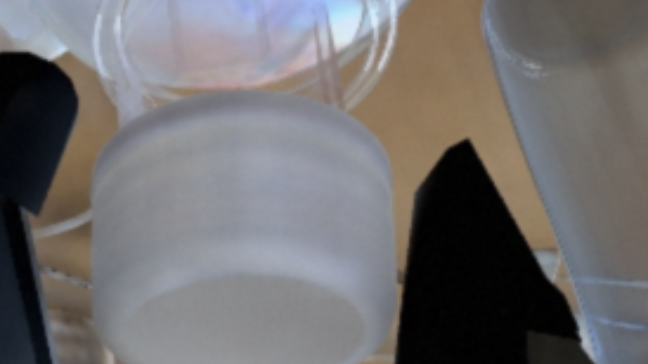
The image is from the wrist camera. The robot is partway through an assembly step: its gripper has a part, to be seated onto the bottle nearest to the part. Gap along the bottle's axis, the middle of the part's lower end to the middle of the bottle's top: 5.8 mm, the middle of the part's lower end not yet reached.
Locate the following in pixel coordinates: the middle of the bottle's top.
(235, 140)

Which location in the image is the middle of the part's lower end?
(241, 180)

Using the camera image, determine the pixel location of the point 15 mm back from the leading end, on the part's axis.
(244, 312)

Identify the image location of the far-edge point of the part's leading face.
(252, 256)

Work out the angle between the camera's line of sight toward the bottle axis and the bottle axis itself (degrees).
45°

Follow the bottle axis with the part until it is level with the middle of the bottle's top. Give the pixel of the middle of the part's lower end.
(236, 140)

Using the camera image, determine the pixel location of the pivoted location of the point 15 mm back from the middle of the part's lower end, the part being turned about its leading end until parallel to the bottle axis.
(256, 297)

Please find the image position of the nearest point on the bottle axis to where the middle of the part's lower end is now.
(240, 181)

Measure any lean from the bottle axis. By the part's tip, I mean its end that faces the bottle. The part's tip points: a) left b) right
b

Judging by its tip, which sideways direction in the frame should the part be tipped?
Left

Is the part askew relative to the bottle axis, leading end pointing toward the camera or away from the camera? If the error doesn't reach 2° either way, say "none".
toward
